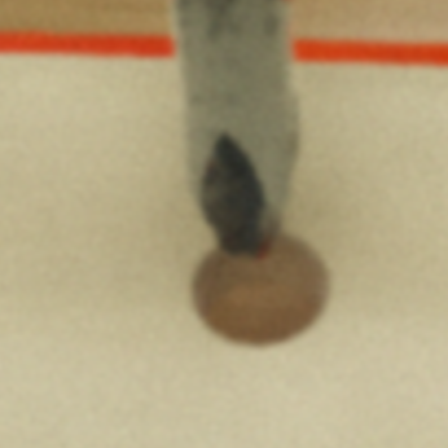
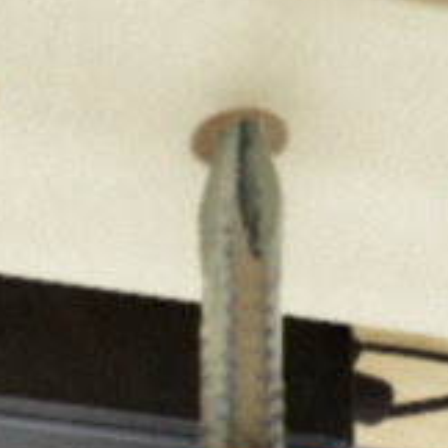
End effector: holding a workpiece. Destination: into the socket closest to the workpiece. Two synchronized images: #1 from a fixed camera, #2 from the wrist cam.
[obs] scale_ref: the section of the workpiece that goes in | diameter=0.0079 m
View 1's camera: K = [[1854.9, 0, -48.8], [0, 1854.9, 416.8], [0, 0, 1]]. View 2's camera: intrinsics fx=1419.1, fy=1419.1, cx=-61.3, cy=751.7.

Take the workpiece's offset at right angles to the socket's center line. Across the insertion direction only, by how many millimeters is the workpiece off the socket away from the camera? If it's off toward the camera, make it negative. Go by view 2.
-4.7 mm
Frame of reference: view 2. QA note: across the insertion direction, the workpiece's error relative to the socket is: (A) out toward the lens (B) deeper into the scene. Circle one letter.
A
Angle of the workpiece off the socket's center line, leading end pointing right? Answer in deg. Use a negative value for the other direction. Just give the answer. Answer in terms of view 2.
0
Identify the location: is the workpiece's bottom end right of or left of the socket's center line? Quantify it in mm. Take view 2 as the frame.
0.3 mm right
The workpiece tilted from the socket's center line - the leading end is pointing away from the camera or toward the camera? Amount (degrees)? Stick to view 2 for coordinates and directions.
1 degree away
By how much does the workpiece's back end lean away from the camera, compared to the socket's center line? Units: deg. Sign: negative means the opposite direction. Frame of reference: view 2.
-1
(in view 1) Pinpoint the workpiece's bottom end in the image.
[249, 242]
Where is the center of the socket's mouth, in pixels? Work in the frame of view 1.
[260, 287]
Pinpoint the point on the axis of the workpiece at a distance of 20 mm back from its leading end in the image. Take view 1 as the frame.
[239, 113]
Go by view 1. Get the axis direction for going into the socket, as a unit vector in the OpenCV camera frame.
[0.18, 0.48, 0.86]
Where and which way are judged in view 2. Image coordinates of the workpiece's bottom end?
[241, 125]
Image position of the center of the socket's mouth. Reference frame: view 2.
[239, 140]
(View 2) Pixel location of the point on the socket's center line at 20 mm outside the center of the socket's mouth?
[239, 274]
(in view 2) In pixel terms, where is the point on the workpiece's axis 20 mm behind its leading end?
[241, 261]
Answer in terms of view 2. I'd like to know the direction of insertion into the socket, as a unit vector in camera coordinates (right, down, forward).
[0.05, -0.98, 0.22]
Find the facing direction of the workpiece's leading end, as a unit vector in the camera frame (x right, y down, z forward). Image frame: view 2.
[0.05, -0.97, 0.23]
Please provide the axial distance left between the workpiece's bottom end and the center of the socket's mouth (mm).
1.1
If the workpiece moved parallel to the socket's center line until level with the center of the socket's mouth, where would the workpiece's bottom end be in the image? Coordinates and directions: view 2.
[241, 118]
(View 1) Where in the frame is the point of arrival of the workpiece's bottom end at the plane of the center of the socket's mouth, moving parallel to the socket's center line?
[249, 248]
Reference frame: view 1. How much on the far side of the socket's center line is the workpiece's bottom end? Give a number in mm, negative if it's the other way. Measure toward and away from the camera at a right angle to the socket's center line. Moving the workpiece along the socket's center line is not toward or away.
4.6
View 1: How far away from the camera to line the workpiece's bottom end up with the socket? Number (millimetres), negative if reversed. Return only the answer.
-4.6
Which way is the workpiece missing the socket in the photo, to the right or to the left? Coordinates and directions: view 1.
It's missing it to the left.
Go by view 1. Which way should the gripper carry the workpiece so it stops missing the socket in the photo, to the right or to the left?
It should carry it to the right.
